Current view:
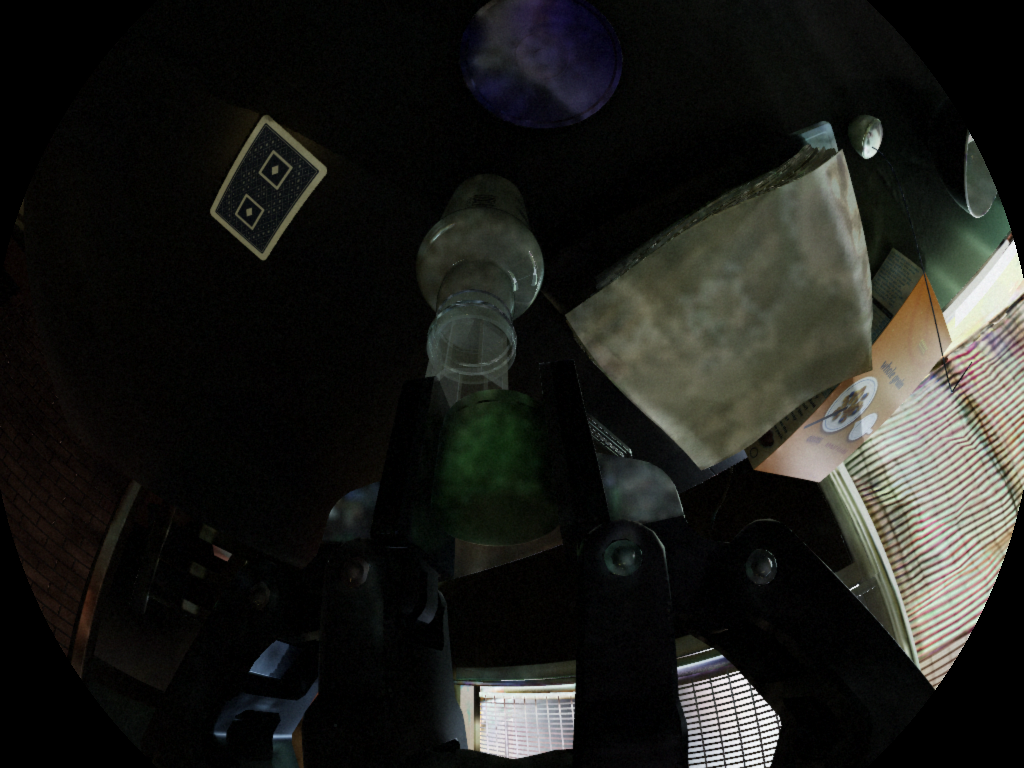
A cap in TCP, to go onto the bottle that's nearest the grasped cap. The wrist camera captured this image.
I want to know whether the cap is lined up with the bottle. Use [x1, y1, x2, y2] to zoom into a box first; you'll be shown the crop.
[370, 330, 620, 580]
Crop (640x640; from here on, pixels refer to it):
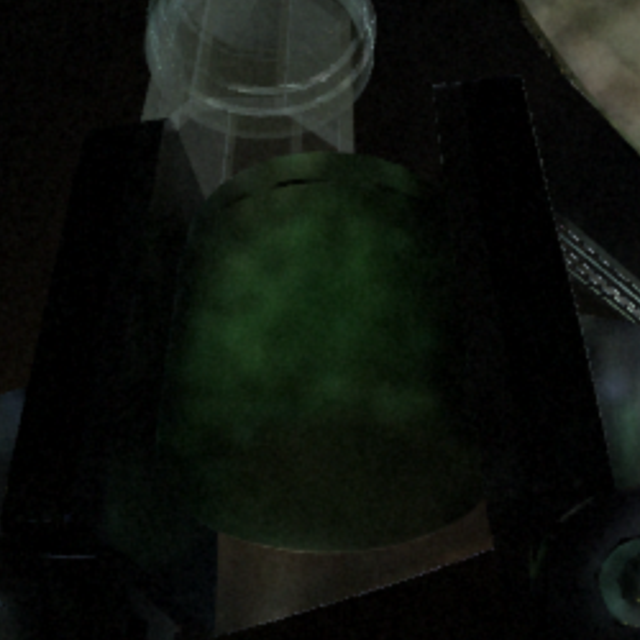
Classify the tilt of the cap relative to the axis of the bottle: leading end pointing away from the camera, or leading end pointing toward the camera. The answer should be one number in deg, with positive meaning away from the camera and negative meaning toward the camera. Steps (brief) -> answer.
Leading end at [328, 258]
20 mm back along its center line: [326, 454]
If it were straight, that would be at [329, 464]
The difference has a component of 8.6 px toward the camera
At about 6.0 px/mm, that's 8.6 / 6.0 = 1.4 mm
Its back end leans asin(1.4 / 20) = 4° that way, so its leading end points away from the camera
Final answer: +4
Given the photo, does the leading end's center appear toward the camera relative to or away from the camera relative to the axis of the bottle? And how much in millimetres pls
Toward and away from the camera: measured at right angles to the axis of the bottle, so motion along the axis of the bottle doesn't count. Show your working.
Leading end at [328, 258], bottle at [247, 178]
Gap along the axis ≈ 6.2 mm
Pushed straight on, it lands at [327, 206]
Its miss has a component of 24.2 px away from the camera
Scale that way ≈ 7.54 px/mm
Offset = 24.2 / 7.54 = 3.2 mm
Final answer: Away, 3.2 mm
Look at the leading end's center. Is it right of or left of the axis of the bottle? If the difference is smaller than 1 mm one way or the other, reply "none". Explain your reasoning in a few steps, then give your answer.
Leading end at [328, 258], bottle at [247, 178]
Gap along the axis ≈ 6.2 mm
Pushed straight on, it lands at [327, 206]
Its miss has a component of 81.8 px right
Scale that way ≈ 11.01 px/mm
Offset = 81.8 / 11.01 = 7.4 mm
Final answer: Right
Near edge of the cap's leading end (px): [337, 149]
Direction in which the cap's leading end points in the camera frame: [-0.02, -0.63, 0.77]
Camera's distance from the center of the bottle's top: 8.3 cm
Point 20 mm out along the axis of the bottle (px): [232, 369]
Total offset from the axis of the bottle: 8.1 mm
